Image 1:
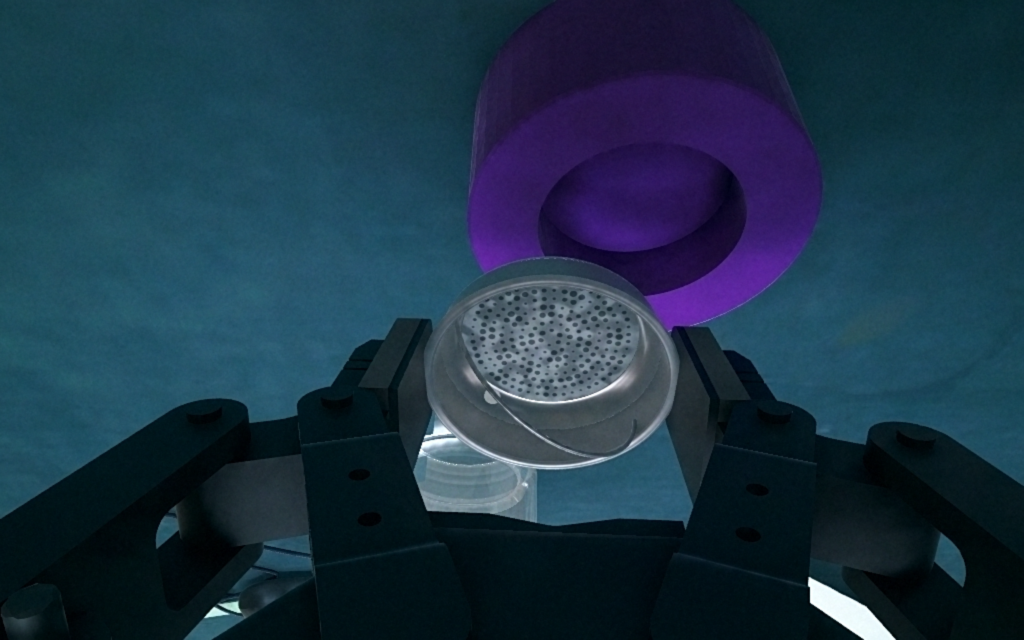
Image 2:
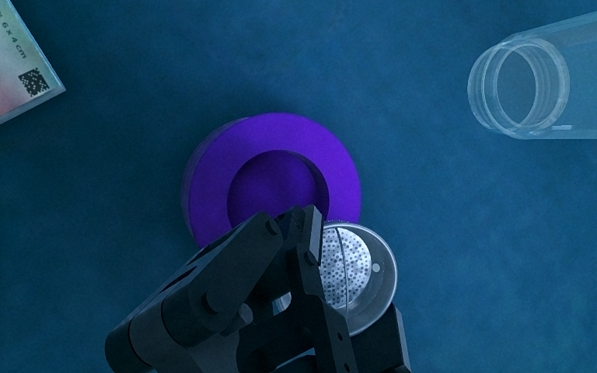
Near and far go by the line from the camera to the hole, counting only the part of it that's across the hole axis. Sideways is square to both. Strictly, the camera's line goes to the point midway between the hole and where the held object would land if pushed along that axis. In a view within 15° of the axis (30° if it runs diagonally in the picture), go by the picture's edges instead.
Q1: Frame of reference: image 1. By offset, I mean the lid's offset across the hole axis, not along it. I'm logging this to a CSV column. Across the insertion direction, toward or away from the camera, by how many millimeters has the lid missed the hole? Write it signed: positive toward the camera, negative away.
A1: 11.0
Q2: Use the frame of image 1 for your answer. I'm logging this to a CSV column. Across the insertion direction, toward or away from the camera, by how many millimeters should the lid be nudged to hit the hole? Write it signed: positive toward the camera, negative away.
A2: -11.0
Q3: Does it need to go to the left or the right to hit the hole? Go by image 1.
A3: right
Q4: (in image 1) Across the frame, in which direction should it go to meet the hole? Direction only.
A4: right
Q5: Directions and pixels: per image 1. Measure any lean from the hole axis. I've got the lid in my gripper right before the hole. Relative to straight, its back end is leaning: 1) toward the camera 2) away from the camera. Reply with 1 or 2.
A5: 1
